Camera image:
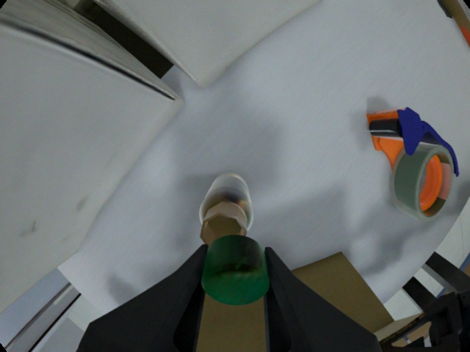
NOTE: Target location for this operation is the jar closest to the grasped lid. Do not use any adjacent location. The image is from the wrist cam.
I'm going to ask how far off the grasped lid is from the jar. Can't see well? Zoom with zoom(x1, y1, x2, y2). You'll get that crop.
zoom(190, 200, 320, 330)
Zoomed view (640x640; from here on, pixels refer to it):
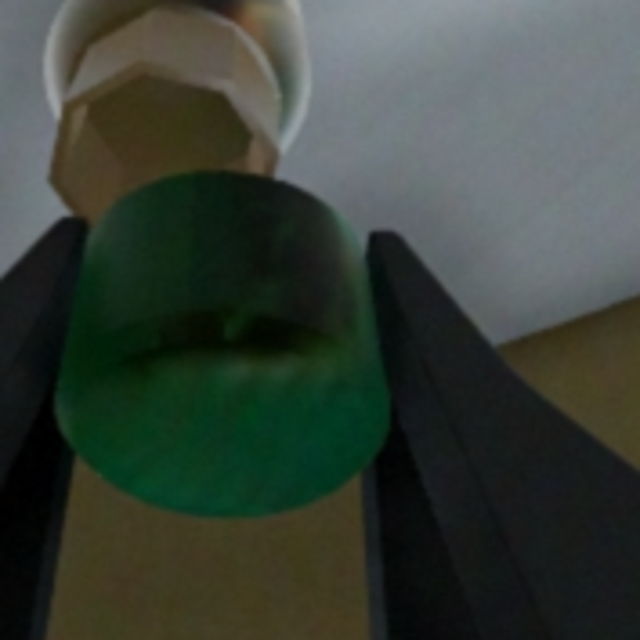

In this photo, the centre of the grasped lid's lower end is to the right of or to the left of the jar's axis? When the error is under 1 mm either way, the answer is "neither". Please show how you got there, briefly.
Leading end at (224, 281), jar at (162, 170)
Gap along the axis ≈ 6.6 mm
Pushed straight on, it lands at (225, 250)
Its miss has a component of 72.2 px to the right
Scale that way ≈ 8.72 px/mm
Offset = 72.2 / 8.72 = 8.3 mm
Answer: right

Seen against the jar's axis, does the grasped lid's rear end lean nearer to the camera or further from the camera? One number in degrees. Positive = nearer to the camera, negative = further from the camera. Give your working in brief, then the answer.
If it were straight, the grasped lid would be seen about 34° from end-on
It's seen about 42° from end-on
Its rear end leans 42 - 34 = 8° further from the camera, so its leading end points nearer to the camera
Answer: -8

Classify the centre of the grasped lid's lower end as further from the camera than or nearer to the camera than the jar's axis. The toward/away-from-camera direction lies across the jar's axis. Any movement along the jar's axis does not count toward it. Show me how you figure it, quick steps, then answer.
Leading end at (224, 281), jar at (162, 170)
Gap along the axis ≈ 6.6 mm
Pushed straight on, it lands at (225, 250)
Its miss has a component of 72.5 px further from the camera
Scale that way ≈ 7.37 px/mm
Offset = 72.5 / 7.37 = 9.8 mm
Answer: further
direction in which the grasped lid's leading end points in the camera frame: [0.03, -0.32, 0.95]
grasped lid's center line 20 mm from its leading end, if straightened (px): (218, 397)
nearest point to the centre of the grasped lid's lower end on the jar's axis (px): (156, 198)
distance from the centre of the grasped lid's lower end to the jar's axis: 12.9 mm
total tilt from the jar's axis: 8°
